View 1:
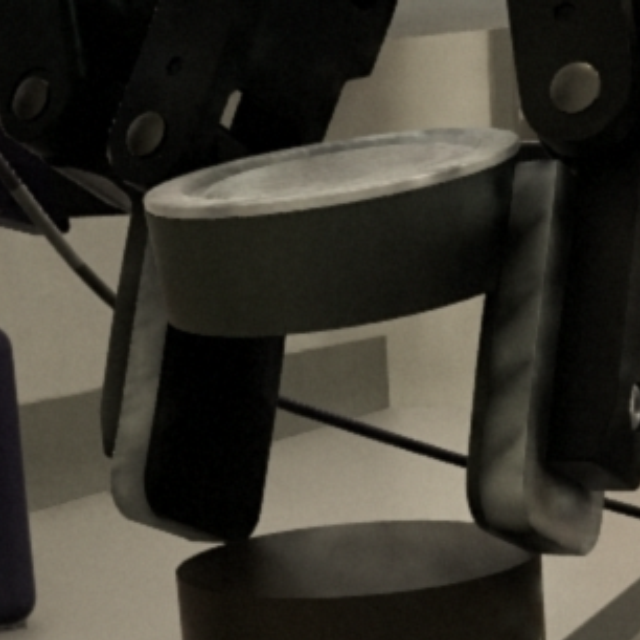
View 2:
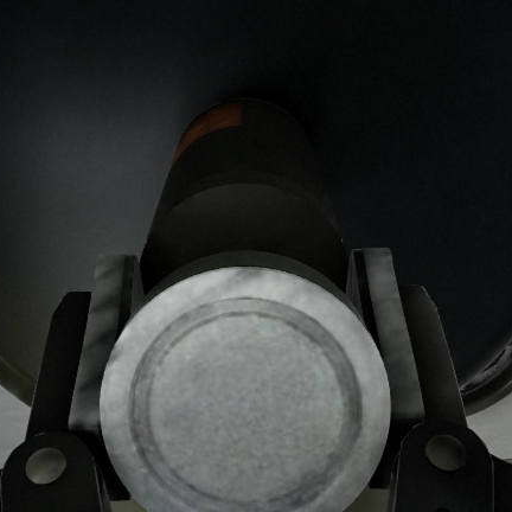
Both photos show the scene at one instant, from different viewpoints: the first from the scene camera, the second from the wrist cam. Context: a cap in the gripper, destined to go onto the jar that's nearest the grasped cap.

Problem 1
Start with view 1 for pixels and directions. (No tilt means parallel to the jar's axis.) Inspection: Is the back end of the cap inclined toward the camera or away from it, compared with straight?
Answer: The back end is inclined 10° toward the camera.

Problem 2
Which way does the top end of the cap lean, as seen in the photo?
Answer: Left

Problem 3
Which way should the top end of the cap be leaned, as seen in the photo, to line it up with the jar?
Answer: Right

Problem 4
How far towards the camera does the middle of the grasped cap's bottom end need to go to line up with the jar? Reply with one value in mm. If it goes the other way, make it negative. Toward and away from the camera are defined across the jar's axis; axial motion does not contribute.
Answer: 2

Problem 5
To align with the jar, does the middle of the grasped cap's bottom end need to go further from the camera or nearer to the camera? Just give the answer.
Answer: Nearer
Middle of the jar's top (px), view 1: (359, 553)
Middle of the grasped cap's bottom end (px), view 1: (351, 283)
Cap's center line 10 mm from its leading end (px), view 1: (336, 192)
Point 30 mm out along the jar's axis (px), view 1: (342, 279)
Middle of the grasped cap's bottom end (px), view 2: (245, 380)
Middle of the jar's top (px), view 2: (244, 287)
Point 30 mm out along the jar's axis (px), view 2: (243, 368)
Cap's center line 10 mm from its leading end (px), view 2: (245, 403)
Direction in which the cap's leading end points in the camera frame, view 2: [0.00, -0.14, 0.99]
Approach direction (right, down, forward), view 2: [0.00, -0.34, 0.94]
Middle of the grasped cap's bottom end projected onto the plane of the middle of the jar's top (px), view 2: (246, 299)
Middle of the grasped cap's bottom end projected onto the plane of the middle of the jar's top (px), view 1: (368, 548)
